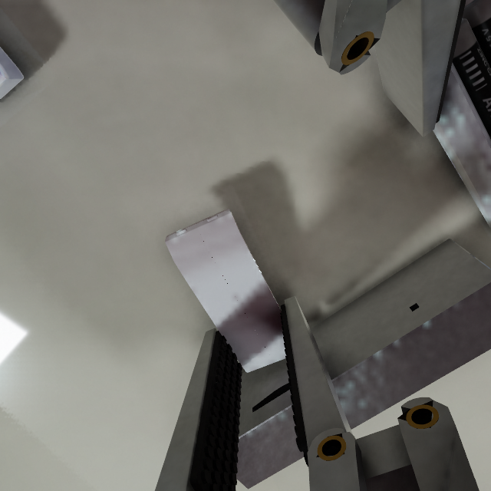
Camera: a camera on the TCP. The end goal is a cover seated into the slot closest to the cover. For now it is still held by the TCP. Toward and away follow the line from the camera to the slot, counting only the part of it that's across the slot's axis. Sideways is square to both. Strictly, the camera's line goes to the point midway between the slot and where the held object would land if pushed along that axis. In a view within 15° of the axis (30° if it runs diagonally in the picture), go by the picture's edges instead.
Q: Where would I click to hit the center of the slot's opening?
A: (278, 392)
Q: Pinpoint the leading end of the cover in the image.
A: (274, 360)
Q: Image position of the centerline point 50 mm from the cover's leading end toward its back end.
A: (221, 269)
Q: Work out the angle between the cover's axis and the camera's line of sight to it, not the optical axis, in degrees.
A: 48°
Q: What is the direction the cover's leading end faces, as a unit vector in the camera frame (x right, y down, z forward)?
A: [0.41, 0.79, 0.46]
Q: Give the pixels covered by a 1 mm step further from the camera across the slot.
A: 1.5
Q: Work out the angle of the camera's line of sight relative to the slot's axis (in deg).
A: 55°
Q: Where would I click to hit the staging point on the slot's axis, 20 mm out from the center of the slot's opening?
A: (247, 359)
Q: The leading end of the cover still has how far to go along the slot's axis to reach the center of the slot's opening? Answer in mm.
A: 4.1 mm
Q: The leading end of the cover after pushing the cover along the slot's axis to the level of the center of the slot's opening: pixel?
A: (280, 367)
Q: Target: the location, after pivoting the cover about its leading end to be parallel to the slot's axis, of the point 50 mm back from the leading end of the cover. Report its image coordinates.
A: (196, 276)
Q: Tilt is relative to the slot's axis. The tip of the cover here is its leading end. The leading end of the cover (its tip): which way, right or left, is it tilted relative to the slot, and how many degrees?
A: Left, 9°
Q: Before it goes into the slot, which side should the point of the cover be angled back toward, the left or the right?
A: It should be angled back toward the right.
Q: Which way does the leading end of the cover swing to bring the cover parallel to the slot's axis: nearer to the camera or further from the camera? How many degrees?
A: Nearer, 12°
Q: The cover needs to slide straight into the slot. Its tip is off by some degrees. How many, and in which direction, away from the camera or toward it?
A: 12 degrees, away from the camera.
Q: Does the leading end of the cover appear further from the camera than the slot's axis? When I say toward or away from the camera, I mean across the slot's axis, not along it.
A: Yes
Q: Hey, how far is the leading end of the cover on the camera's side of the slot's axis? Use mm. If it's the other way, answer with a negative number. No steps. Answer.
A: -11.8
